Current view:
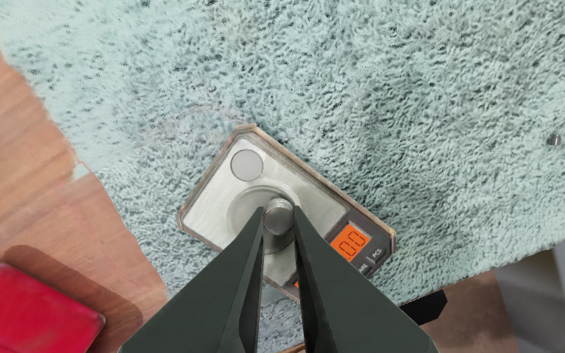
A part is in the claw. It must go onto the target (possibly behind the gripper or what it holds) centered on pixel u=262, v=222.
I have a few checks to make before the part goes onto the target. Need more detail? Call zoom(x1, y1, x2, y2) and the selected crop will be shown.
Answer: zoom(160, 110, 370, 320)
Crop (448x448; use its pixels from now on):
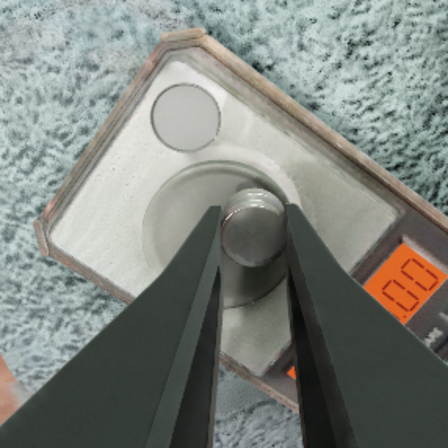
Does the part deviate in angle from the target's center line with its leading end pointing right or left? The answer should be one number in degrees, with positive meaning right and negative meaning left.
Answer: 0
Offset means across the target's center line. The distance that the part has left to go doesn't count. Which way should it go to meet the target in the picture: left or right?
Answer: Left
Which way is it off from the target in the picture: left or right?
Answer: Right
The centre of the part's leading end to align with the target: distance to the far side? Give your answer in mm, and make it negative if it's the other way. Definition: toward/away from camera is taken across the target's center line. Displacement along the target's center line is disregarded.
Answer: 11.4
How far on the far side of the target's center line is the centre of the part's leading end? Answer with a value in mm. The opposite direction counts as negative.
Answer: -11.4
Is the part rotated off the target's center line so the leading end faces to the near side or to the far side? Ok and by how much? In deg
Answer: 3° to the near side
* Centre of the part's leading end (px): (253, 217)
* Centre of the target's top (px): (220, 238)
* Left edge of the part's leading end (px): (222, 213)
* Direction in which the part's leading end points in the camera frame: [-0.01, -0.28, 0.96]
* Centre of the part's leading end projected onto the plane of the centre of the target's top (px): (254, 205)
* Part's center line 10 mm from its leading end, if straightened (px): (253, 233)
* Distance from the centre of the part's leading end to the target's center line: 14.3 mm
